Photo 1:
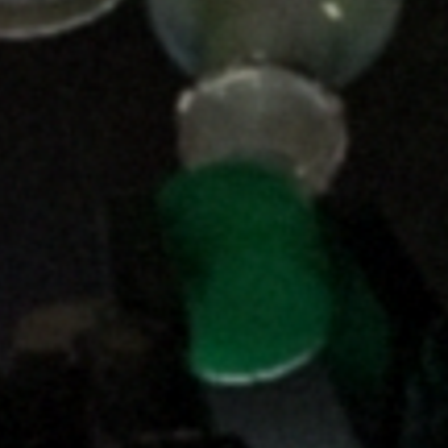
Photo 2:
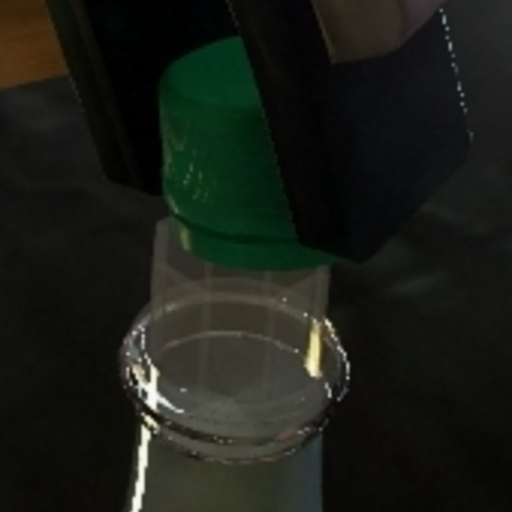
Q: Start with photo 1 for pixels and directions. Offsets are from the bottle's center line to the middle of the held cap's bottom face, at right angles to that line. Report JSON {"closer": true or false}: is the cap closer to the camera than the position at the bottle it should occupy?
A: {"closer": false}

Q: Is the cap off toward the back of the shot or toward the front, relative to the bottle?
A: Toward the back

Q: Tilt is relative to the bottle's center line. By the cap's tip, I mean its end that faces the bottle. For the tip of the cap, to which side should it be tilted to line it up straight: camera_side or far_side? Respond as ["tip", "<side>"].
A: ["tip", "far_side"]

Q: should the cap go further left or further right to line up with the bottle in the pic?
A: further right

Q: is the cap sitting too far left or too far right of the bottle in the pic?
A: too far left

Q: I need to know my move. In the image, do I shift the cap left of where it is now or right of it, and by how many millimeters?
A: Right of it, 4 mm

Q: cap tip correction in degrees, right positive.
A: 12

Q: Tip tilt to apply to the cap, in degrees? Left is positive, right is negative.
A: -12°

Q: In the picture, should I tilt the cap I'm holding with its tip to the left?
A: No
